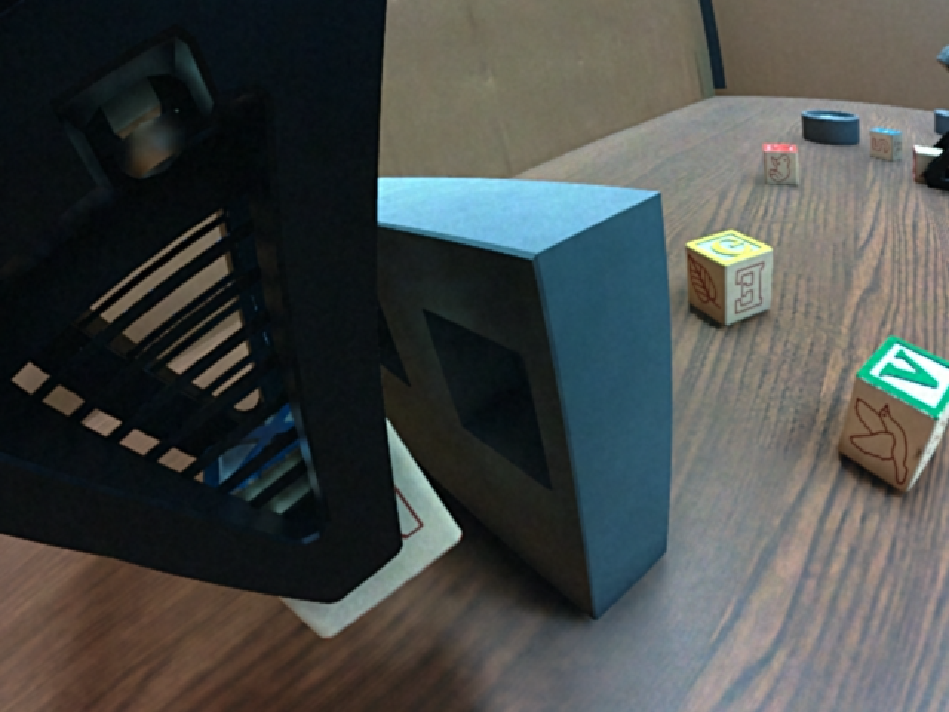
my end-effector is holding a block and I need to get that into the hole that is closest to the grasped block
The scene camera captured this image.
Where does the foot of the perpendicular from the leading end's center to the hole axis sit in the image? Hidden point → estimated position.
(396, 455)
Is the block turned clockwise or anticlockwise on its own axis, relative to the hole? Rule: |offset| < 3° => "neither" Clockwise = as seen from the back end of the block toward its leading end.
Anticlockwise
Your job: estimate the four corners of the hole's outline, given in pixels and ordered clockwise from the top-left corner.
(421, 307), (523, 355), (553, 493), (461, 425)
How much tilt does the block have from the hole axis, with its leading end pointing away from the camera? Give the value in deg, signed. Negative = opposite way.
-3
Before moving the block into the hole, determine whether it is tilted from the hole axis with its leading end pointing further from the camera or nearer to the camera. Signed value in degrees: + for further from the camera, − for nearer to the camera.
-3
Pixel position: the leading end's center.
(390, 444)
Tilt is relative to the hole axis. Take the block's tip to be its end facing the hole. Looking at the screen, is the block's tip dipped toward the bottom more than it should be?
No
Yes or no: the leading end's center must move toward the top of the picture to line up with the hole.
No
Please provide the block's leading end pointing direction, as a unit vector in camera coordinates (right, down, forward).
[0.76, -0.54, 0.35]
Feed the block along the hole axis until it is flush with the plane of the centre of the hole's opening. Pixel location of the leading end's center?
(480, 387)
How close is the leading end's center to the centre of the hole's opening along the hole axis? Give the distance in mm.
20.3 mm
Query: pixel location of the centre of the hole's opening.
(485, 398)
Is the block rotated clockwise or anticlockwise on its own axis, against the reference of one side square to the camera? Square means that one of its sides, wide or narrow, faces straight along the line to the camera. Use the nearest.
Clockwise
